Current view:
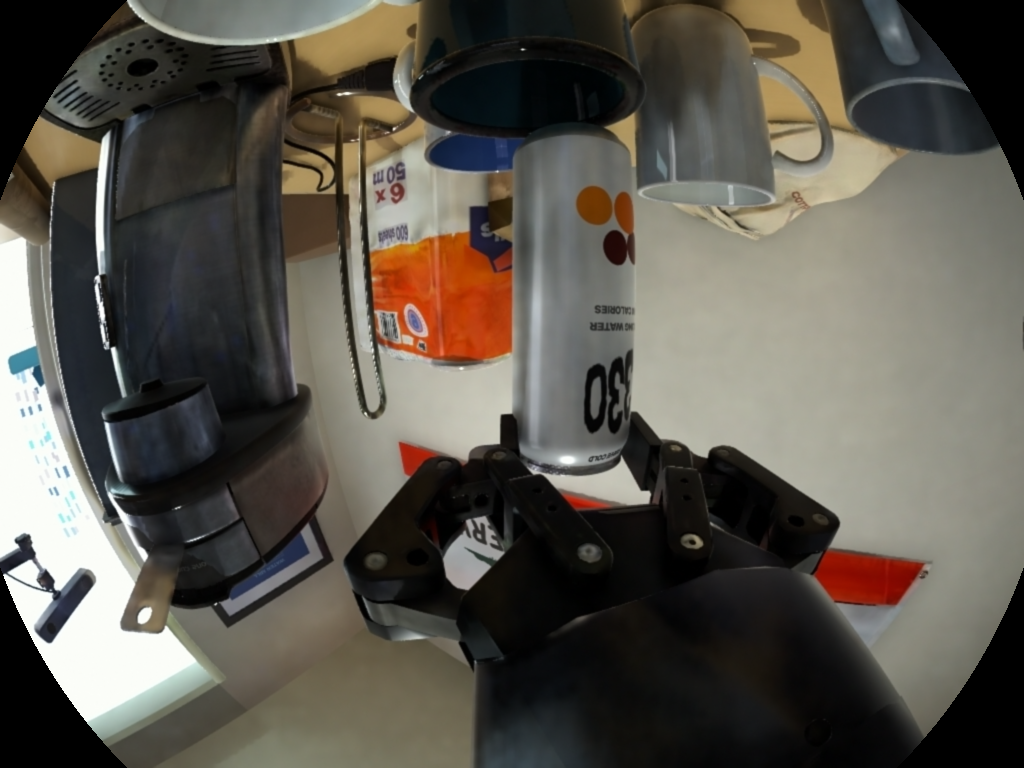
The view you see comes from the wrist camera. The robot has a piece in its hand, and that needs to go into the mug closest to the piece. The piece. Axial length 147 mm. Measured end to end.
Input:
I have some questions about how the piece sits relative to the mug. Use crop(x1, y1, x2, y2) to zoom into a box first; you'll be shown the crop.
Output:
crop(280, 0, 820, 540)
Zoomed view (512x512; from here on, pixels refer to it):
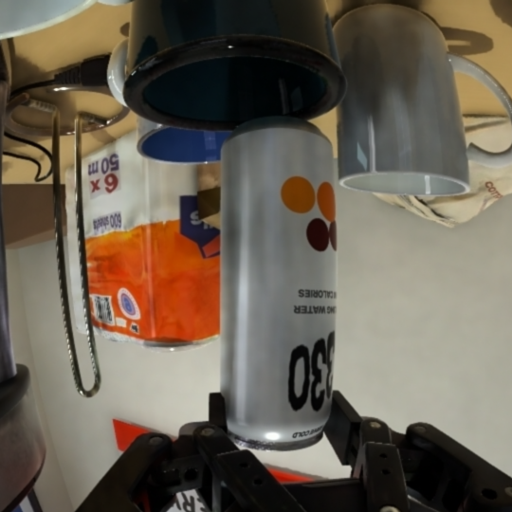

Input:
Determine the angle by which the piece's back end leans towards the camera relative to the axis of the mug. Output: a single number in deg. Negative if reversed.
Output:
9

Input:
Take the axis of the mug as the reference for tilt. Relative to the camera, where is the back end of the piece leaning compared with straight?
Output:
Toward the camera

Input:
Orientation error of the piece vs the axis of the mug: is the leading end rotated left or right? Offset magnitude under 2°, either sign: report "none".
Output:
none

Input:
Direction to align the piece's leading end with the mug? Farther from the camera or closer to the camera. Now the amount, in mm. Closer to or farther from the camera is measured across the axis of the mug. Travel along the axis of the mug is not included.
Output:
closer, 11 mm

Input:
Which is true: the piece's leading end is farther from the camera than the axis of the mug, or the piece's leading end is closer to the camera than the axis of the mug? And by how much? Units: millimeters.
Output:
farther, 11 mm
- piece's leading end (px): (276, 137)
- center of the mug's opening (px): (233, 98)
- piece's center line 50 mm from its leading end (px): (280, 232)
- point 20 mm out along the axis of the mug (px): (236, 135)
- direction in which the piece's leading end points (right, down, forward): [-0.01, -0.99, -0.16]
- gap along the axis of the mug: 18 mm
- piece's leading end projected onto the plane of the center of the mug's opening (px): (274, 105)
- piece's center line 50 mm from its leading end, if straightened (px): (280, 234)
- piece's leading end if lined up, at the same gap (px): (235, 131)
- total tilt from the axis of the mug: 9°
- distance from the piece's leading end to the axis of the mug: 22 mm
